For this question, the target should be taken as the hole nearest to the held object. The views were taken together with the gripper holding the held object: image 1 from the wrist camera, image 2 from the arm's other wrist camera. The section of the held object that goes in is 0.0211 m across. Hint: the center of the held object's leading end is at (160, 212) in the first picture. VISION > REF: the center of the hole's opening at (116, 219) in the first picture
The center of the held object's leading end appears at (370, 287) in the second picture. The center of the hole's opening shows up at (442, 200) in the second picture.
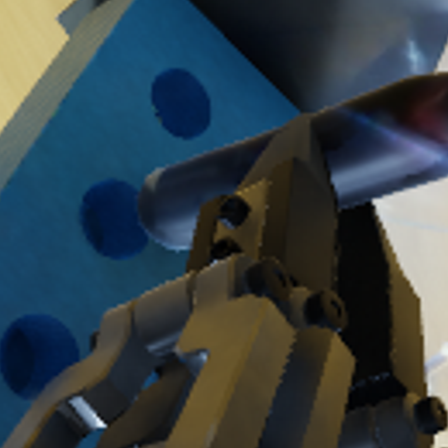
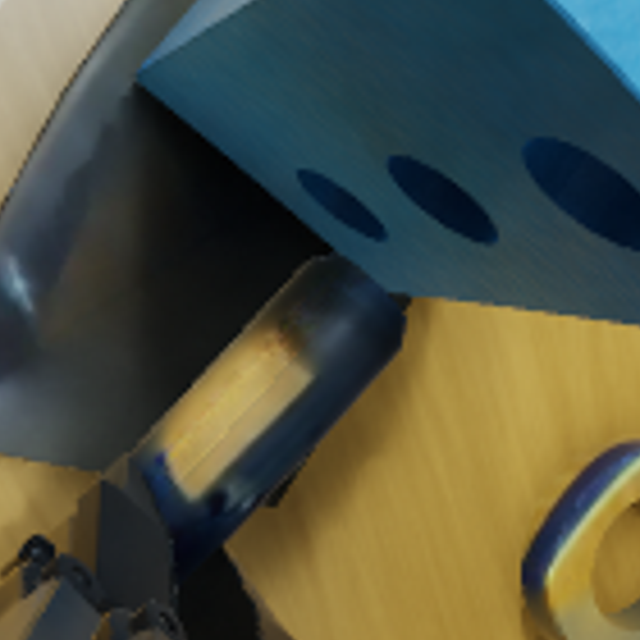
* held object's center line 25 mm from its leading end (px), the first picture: (233, 190)
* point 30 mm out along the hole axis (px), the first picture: (184, 197)
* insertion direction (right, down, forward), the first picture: [-0.69, 0.35, 0.63]
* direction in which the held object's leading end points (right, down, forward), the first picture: [-0.76, 0.35, 0.55]
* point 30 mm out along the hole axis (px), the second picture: (334, 342)
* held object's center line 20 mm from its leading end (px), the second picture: (286, 378)
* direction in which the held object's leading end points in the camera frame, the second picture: [0.68, -0.73, -0.07]
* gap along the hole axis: 19.5 mm
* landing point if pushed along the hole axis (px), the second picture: (440, 195)
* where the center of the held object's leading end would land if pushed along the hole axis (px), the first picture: (118, 225)
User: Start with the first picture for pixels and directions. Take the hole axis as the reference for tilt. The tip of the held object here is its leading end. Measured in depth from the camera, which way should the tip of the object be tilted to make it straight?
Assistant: Away from the camera
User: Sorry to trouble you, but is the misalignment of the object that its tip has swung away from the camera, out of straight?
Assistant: No
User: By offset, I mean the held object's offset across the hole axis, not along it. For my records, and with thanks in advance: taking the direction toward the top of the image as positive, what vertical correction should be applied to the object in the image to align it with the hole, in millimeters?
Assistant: +1.7 mm
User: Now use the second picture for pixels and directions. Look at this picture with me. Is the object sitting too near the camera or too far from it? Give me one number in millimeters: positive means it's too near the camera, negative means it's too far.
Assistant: +1.5 mm
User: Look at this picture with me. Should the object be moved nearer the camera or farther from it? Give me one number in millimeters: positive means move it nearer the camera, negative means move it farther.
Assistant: -1.5 mm
